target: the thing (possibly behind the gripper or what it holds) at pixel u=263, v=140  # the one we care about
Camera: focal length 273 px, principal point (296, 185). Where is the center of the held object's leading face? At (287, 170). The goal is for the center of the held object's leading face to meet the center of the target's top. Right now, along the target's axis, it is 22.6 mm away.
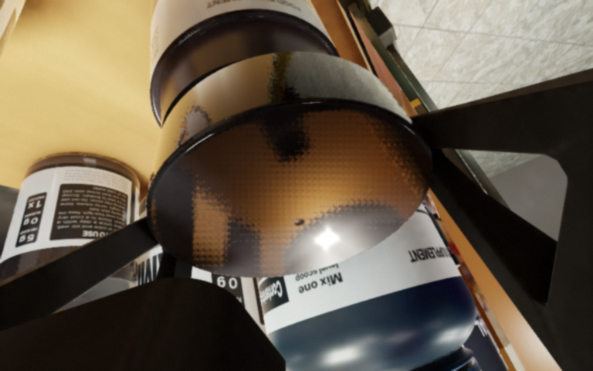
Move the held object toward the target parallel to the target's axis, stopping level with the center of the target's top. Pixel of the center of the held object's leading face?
(275, 127)
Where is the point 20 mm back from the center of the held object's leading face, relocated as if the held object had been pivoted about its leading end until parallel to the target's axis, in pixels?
(300, 215)
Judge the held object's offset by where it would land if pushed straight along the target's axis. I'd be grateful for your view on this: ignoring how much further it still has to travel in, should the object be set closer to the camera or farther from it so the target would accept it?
farther
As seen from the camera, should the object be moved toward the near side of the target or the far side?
far
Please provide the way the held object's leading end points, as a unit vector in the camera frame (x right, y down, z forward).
[-0.18, -0.75, 0.63]
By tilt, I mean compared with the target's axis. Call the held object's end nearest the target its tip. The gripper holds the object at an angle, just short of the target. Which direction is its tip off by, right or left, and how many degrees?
Right, 3 degrees
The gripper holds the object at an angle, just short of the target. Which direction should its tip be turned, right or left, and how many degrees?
Left, 3 degrees
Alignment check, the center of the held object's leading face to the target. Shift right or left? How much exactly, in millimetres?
left, 6 mm
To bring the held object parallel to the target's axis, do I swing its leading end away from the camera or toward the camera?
toward
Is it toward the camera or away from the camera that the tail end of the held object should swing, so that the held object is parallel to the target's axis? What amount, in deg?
away, 10 deg
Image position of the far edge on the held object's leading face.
(299, 228)
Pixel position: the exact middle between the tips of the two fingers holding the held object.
(289, 179)
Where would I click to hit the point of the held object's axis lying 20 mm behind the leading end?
(296, 211)
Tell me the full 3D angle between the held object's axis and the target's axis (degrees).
11 deg
